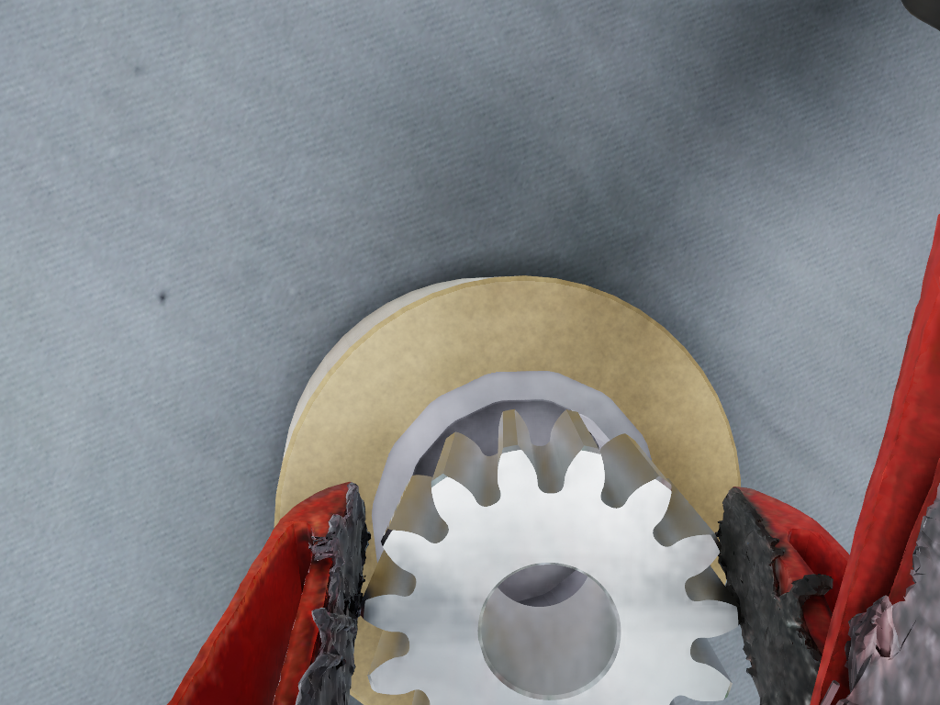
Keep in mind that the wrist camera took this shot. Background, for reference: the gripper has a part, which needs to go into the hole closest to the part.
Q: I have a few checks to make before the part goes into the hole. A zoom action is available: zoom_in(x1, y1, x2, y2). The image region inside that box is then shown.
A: zoom_in(280, 225, 760, 705)
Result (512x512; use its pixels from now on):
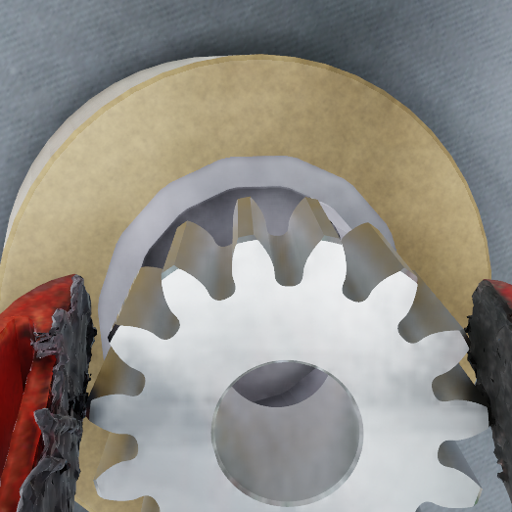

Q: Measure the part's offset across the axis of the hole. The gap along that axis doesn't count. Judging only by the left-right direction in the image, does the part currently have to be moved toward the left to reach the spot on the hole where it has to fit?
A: No

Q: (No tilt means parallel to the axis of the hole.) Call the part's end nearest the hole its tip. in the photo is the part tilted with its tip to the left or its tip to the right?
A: right

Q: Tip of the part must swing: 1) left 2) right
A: 1

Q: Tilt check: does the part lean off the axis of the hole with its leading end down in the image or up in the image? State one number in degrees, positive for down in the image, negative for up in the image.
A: 0

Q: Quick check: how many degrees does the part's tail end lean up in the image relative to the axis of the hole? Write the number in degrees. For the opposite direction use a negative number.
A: 0

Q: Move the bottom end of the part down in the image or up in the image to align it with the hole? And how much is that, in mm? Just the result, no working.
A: 3.3 mm down

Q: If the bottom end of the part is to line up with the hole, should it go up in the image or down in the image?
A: Down

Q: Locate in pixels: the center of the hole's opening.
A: [257, 312]

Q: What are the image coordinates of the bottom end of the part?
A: [275, 351]

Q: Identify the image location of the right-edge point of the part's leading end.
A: [436, 353]

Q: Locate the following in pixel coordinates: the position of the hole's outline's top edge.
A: [258, 184]

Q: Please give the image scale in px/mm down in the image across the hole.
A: 5.8

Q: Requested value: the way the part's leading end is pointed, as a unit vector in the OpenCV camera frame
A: [0.04, -0.09, 1.00]

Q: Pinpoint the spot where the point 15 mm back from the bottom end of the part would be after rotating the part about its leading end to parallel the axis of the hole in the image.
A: [310, 393]
